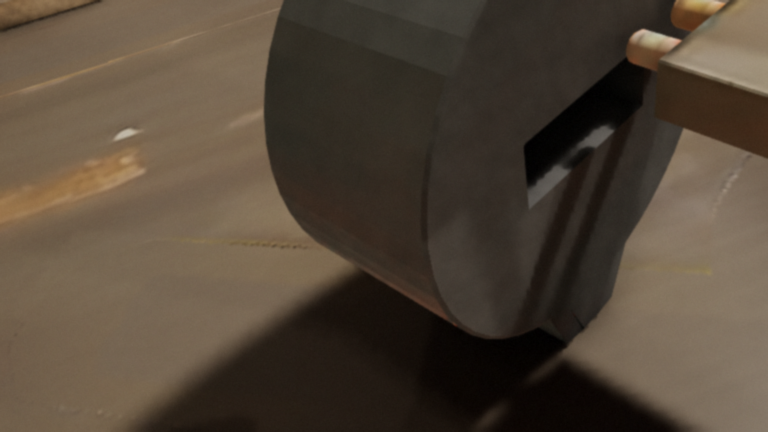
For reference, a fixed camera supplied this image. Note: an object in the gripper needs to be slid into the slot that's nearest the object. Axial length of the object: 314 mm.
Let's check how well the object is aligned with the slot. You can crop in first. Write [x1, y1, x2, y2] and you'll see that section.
[408, 0, 768, 360]
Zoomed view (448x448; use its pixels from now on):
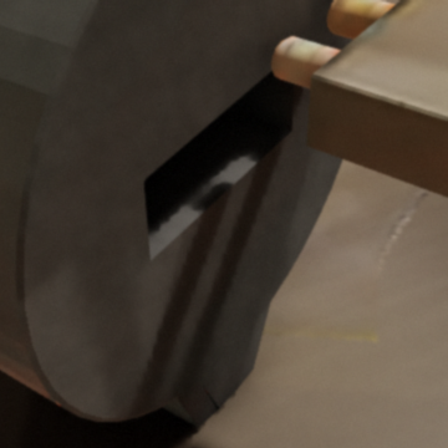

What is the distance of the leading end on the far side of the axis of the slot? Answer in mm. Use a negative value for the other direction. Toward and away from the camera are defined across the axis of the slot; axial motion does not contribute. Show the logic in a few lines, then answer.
Leading end at [309, 33], slot at [224, 153]
Gap along the axis ≈ 2.4 mm
Pushed straight in, it lands at [298, 30]
Its miss has a component of 28.0 px away from the camera
Scale that way ≈ 2.28 px/mm
Offset = 28.0 / 2.28 = 12.3 mm
=> 12.3

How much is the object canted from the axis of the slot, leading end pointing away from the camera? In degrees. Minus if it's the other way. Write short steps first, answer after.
If it were straight, the object would be seen about 65° from end-on
It's seen about 64° from end-on
Its rear end leans 65 - 64 = 1° towards the camera, so its leading end points away from the camera
=> 1

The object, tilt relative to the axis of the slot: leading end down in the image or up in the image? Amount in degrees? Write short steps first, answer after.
Leading end at [309, 33]
20 mm back along its center line: [403, 60]
If it were straight, that would be at [404, 57]
The difference has a component of 3.4 px down in the image
At about 5.57 px/mm, that's 3.4 / 5.57 = 0.6 mm
Its rear end leans asin(0.6 / 20) = 2° that way, so its leading end points up in the image
=> up, 2°

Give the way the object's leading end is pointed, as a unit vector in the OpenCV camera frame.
[-0.68, -0.40, 0.61]

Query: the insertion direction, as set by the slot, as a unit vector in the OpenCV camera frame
[-0.70, -0.37, 0.61]

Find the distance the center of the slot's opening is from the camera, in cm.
20.9 cm
